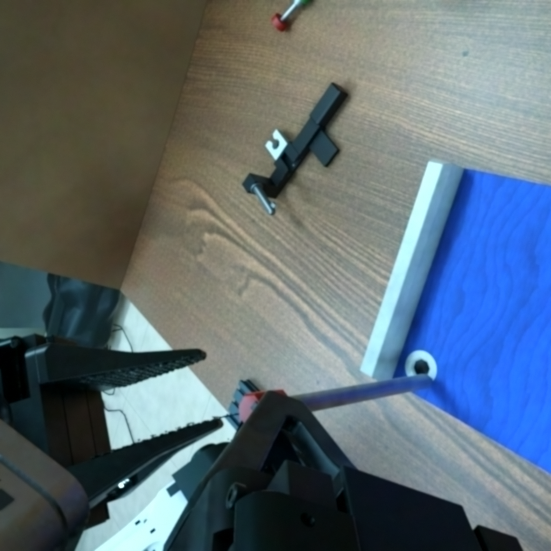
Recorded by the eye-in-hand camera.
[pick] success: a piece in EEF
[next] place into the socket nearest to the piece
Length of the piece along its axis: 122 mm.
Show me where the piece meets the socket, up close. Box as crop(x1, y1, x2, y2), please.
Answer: crop(380, 340, 480, 440)
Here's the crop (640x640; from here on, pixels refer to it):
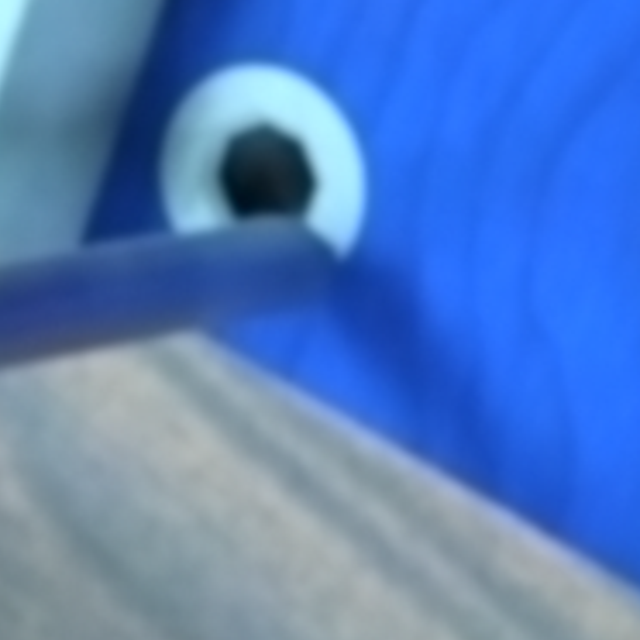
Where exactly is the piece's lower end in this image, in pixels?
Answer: (321, 256)
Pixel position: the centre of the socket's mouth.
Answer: (260, 180)
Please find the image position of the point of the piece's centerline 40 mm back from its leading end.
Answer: (34, 309)
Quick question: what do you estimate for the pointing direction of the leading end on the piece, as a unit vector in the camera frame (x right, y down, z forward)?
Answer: [0.71, 0.05, 0.70]
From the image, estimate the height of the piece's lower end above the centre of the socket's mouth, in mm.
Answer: 1.4 mm
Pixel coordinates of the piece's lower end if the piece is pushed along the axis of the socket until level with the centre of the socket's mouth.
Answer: (330, 255)
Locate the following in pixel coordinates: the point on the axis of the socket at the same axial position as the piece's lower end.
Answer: (250, 181)
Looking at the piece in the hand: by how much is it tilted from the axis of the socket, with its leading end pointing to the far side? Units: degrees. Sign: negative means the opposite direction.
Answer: 1
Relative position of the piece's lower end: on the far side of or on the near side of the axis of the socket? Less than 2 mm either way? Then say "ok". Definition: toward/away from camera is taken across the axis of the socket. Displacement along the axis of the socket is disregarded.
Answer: Near side
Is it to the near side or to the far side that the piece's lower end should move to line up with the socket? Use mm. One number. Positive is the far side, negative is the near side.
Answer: 5.0
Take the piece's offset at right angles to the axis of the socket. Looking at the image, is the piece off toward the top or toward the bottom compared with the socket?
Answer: It's off toward the bottom of the image.
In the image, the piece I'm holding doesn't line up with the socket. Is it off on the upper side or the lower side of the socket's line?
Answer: lower
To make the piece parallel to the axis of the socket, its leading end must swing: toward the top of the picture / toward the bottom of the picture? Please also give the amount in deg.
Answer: Down, 1 degree
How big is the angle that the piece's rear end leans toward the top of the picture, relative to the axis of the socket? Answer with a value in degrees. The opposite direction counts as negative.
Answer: -1
